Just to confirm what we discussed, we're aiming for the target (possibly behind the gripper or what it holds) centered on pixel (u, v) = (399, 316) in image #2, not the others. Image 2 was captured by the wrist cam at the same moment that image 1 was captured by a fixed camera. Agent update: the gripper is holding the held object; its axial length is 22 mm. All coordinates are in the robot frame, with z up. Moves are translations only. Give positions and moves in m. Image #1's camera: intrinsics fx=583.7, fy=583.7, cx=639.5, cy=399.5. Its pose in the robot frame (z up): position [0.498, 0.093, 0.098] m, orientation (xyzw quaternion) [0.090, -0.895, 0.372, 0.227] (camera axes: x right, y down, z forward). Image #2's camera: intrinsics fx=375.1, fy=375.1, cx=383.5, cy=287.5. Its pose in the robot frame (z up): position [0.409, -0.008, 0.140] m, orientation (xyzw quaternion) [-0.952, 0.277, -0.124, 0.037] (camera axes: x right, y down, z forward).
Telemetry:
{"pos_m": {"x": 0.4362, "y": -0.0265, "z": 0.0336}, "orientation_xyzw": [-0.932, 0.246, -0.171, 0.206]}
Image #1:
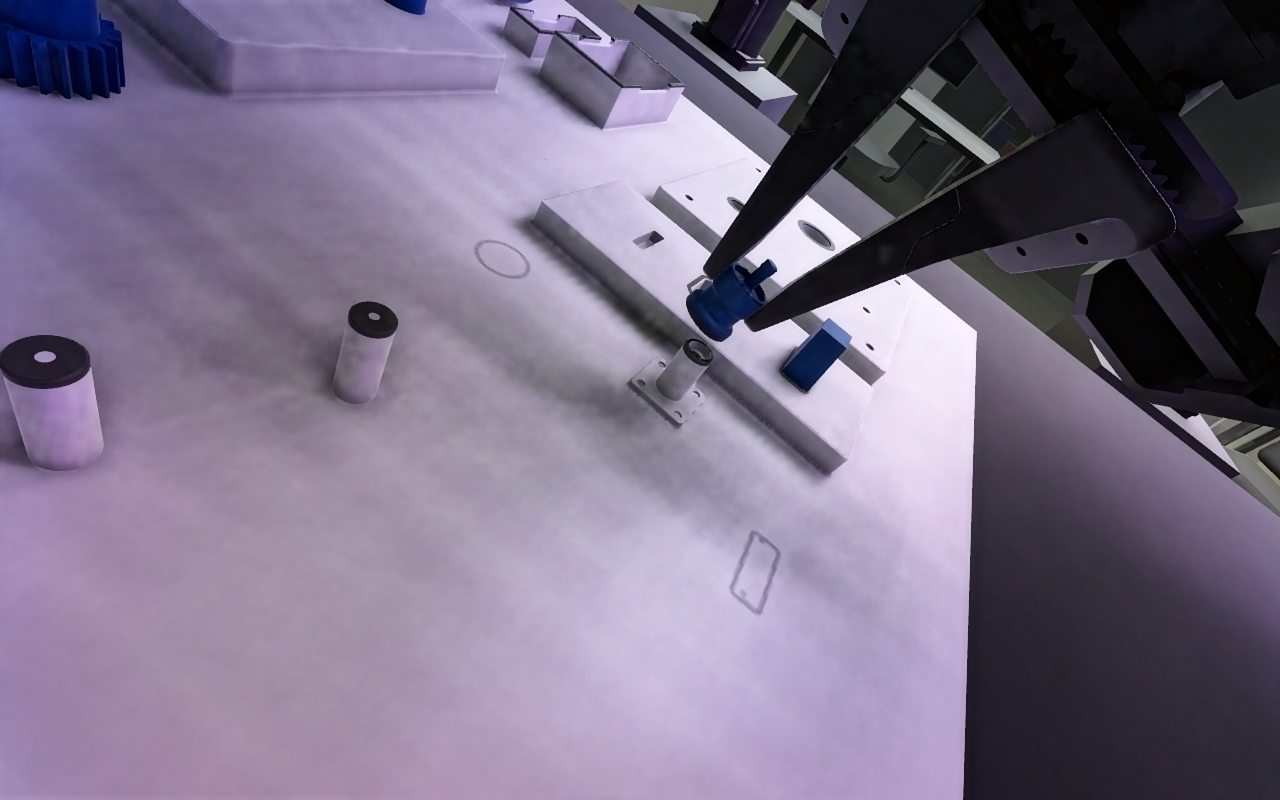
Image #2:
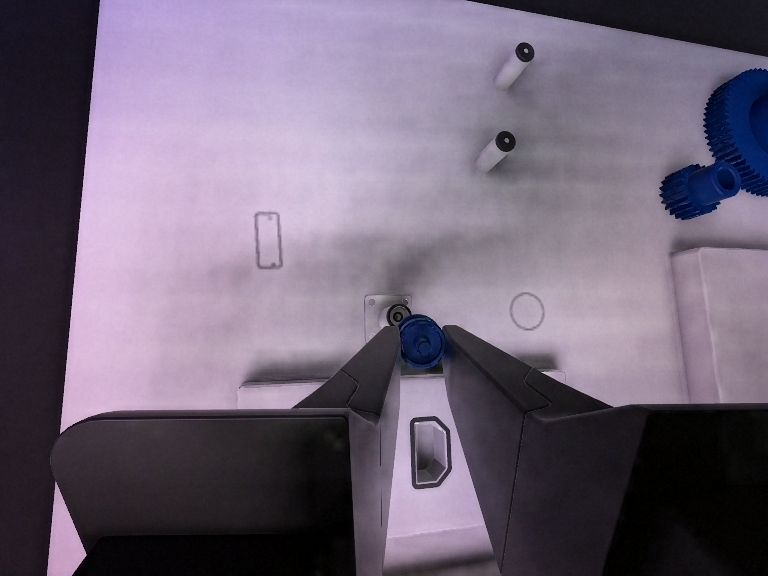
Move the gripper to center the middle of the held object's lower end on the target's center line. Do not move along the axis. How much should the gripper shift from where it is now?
{"x": -0.0002, "y": 0.0081, "z": 0.0000}

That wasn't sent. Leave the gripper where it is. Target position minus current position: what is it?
{"x": 0.0000, "y": 0.0000, "z": 0.0000}

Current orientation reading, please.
[-0.932, 0.246, -0.171, 0.206]
